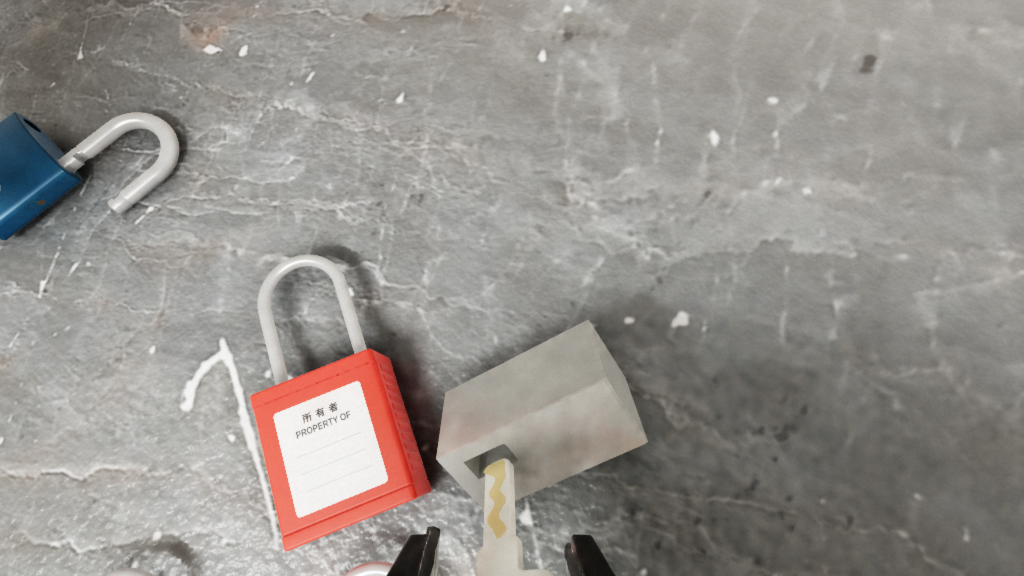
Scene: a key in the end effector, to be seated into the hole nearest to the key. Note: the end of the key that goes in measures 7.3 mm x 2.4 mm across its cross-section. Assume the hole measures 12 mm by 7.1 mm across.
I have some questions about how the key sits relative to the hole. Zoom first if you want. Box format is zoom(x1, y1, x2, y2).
zoom(400, 366, 610, 576)
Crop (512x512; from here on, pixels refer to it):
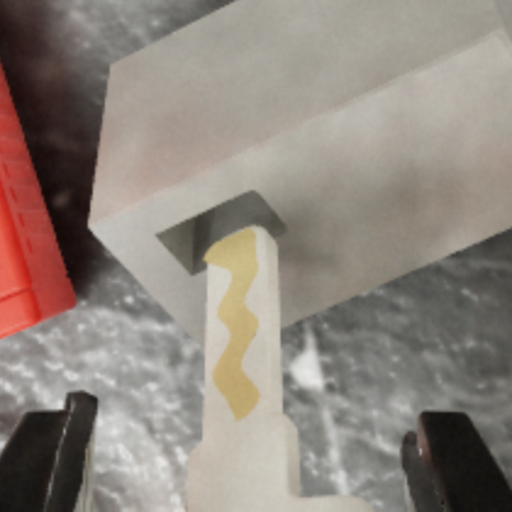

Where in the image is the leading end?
(240,238)

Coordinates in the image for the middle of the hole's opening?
(222,233)

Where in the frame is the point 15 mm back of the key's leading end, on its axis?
(240,362)

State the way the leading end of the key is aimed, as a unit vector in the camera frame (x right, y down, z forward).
[-0.02, -0.44, 0.90]

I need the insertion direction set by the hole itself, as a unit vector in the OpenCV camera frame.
[-0.02, -0.47, 0.88]

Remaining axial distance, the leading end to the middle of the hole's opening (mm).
1.3 mm

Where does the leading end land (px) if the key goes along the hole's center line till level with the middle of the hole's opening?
(240,228)

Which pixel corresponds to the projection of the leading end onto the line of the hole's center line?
(222,243)

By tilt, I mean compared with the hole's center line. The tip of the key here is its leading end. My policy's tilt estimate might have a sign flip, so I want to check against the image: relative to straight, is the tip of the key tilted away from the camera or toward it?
The tip is tilted away from the camera.

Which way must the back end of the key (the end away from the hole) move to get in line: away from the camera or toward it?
Away from the camera

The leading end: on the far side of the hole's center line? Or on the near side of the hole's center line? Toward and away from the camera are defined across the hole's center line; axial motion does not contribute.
Near side

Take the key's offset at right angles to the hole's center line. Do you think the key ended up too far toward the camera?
Yes

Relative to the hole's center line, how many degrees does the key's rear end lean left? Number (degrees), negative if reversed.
0
